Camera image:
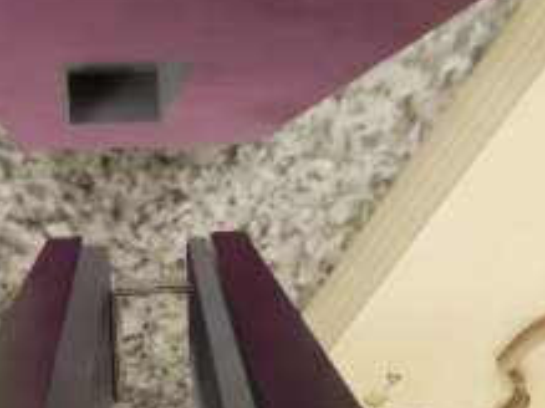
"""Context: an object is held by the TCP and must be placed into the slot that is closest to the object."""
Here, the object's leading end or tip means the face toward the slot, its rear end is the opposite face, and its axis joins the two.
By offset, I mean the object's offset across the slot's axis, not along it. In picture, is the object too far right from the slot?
Yes
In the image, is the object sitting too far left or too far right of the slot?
Right
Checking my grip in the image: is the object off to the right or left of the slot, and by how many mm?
Right, 2.6 mm
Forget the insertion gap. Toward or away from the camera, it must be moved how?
Away from the camera
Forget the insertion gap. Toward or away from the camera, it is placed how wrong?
Too much toward the camera
